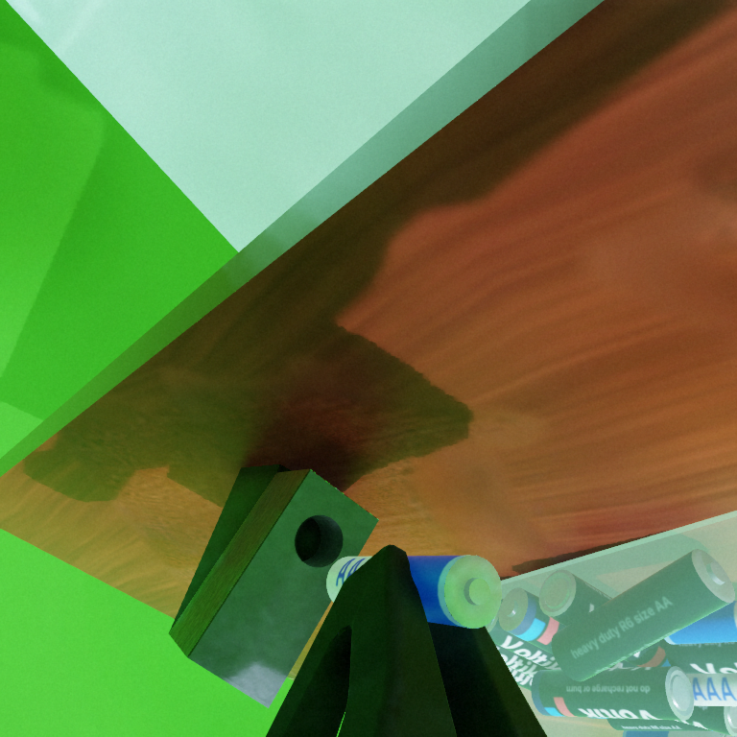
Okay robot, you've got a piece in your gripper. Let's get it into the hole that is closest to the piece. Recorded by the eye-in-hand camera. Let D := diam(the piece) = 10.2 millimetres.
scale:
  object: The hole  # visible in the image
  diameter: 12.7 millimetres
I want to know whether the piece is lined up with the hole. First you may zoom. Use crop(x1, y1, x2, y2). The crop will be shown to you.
crop(220, 477, 480, 737)
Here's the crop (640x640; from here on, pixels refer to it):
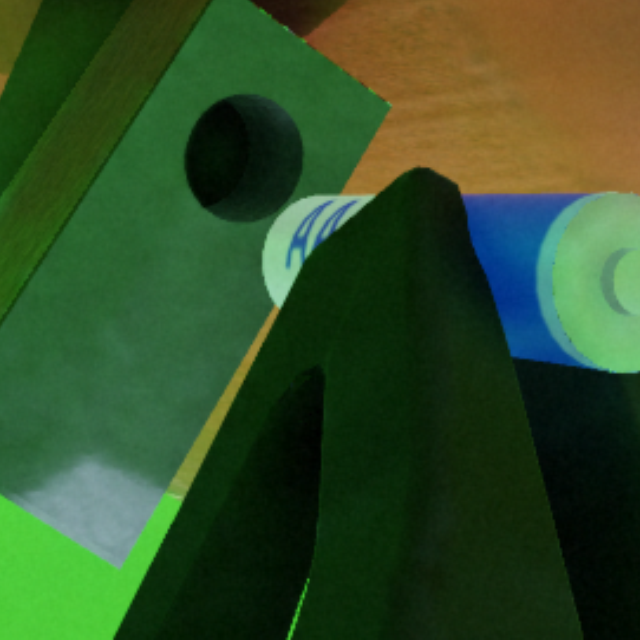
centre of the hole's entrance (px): (245, 157)
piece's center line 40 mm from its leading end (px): (588, 279)
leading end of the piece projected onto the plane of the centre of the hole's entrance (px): (194, 223)
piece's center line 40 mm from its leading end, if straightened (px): (563, 333)

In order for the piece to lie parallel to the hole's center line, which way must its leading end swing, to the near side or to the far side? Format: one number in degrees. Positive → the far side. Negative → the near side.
2

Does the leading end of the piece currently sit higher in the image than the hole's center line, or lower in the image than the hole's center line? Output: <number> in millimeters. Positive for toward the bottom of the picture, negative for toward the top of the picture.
7.3

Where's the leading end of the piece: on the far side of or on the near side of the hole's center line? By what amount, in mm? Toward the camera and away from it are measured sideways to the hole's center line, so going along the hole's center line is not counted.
near side, 3.6 mm

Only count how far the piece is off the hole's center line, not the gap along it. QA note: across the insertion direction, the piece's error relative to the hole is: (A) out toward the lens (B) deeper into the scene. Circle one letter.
A

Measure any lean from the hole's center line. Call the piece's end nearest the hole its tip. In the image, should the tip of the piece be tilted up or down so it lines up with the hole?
up

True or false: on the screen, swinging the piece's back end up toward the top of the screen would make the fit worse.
True

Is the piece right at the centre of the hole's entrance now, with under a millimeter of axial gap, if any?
no
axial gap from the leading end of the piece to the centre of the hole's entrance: 32.8 mm
